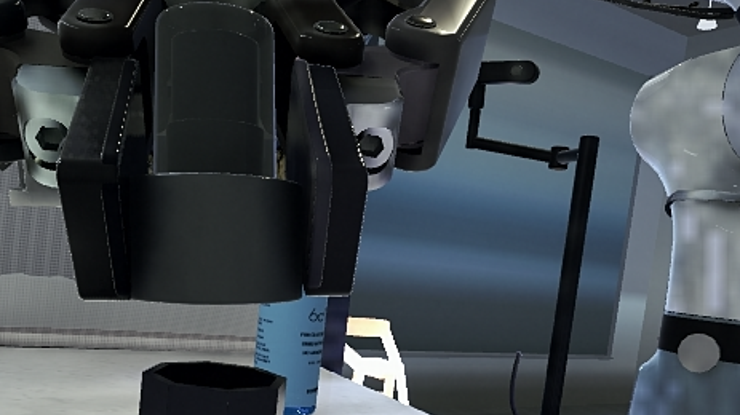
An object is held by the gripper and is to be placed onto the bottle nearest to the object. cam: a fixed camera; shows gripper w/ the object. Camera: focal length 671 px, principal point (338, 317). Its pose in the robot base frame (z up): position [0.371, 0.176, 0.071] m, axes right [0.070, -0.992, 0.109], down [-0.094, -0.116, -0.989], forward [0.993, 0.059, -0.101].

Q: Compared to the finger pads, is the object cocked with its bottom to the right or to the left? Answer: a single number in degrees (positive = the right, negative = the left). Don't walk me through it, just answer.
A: -1
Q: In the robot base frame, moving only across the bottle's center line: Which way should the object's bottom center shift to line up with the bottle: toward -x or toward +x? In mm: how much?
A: -x, 4.1 mm
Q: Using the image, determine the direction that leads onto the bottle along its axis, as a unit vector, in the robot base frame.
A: [0.00, 0.00, -1.00]
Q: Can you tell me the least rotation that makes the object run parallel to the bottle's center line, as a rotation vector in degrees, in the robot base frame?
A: [5, 0, 0]
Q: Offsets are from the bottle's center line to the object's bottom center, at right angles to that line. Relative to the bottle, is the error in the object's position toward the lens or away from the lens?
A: Away from the lens
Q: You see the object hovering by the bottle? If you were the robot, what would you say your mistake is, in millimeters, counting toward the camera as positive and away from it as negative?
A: -4.5 mm
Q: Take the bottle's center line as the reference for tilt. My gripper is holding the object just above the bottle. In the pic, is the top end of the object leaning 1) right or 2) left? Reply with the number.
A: 2
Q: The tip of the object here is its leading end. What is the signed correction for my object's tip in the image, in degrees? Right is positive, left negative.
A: -5°
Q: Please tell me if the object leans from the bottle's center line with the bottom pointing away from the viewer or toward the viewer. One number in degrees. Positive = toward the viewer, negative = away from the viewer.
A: +1
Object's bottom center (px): (215, 298)
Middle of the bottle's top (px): (216, 374)
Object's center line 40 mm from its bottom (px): (216, 21)
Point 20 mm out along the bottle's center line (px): (228, 236)
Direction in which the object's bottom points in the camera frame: [-0.02, 1.00, 0.10]
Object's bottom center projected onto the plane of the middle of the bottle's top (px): (209, 368)
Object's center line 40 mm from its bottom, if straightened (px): (241, 22)
